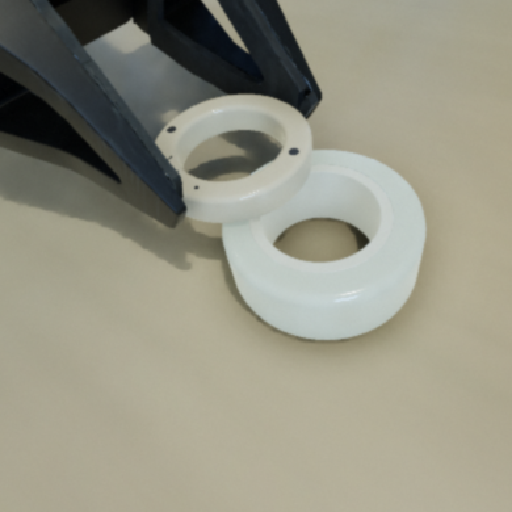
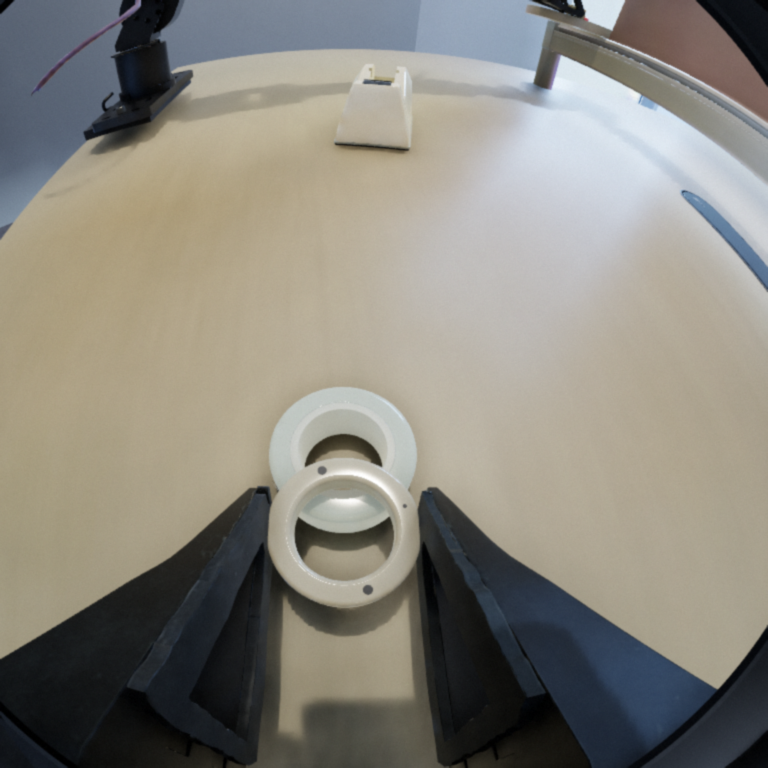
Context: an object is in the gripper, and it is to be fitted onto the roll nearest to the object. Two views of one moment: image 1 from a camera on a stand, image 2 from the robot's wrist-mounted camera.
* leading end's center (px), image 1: x=234, y=165
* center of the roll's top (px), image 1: x=318, y=212
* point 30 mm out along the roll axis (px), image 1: x=312, y=98
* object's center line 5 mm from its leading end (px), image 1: x=231, y=150
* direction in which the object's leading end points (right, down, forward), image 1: [0.16, 0.67, 0.72]
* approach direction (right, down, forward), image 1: [0.17, 0.68, 0.72]
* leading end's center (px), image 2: x=344, y=535
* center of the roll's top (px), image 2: x=342, y=447
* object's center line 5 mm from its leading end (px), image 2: x=343, y=531
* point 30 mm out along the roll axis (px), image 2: x=340, y=392
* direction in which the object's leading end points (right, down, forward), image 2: [-0.07, 0.56, 0.82]
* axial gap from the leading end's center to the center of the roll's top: 0.7 mm
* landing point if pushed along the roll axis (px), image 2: x=344, y=535
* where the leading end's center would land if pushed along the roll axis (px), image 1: x=235, y=167

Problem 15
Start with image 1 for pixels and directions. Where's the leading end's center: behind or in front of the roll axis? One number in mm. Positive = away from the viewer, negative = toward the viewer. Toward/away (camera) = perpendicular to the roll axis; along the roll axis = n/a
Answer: 19.0
